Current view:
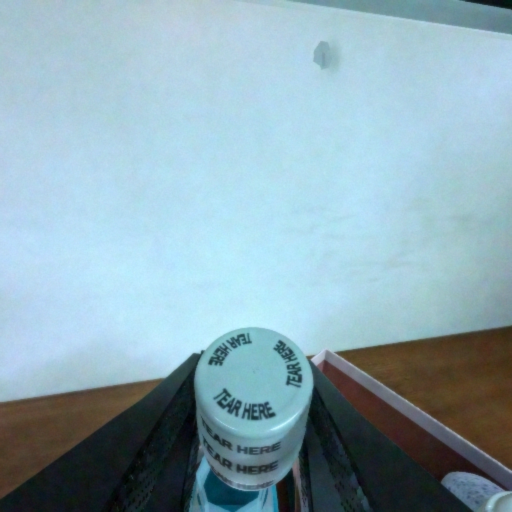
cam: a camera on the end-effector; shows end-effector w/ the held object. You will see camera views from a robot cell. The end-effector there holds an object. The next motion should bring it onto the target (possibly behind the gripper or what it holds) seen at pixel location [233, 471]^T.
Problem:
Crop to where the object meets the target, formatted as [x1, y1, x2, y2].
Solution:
[100, 282, 330, 512]
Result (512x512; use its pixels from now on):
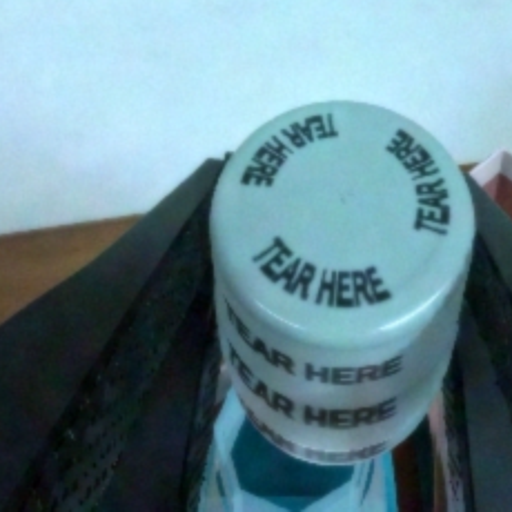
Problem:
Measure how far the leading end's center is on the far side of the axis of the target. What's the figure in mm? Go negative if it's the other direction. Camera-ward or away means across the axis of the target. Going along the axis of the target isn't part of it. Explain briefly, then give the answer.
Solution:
Leading end at (336, 329), target at (296, 421)
Gap along the axis ≈ 24.2 mm
Pushed straight on, it lands at (332, 423)
Its miss has a component of 2.4 px closer to the camera
Scale that way ≈ 7.04 px/mm
Offset = 2.4 / 7.04 = 0.3 mm
Answer: -0.3
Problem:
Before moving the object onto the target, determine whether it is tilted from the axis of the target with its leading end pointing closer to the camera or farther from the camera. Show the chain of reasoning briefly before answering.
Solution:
If it were straight, the object would be seen about 32° from end-on
It's seen about 24° from end-on
Its upper end leans 32 - 24 = 8° closer to the camera, so its leading end points farther from the camera
Answer: Farther
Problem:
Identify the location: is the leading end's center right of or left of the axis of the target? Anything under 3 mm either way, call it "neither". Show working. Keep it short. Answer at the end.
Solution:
Leading end at (336, 329), target at (296, 421)
Gap along the axis ≈ 24.2 mm
Pushed straight on, it lands at (332, 423)
Its miss has a component of 36.2 px right
Scale that way ≈ 6.1 px/mm
Offset = 36.2 / 6.1 = 5.9 mm
Answer: Right
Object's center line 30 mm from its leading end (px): (342, 208)
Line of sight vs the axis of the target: 26 degrees
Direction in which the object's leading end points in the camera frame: [-0.04, 0.84, 0.55]
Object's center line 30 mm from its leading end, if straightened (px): (342, 179)
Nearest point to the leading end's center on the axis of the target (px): (295, 327)
